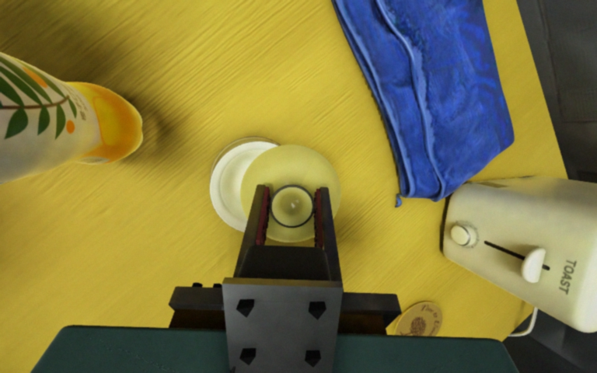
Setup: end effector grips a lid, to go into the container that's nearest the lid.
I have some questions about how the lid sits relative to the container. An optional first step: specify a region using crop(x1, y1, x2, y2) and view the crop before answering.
crop(130, 70, 380, 320)
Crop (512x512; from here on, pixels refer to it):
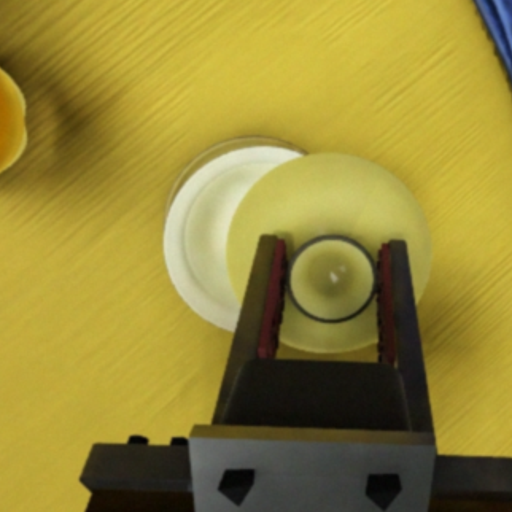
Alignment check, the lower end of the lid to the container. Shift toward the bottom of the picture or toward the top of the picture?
Down
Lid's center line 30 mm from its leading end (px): x=331, y=279
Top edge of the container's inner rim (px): x=263, y=148
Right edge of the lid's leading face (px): x=431, y=254
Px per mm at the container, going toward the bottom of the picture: 2.1
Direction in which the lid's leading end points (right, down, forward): [-0.05, -0.20, 0.98]
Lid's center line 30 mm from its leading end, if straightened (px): x=351, y=280
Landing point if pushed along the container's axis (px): x=305, y=228
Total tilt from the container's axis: 12°
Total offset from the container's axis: 19.2 mm
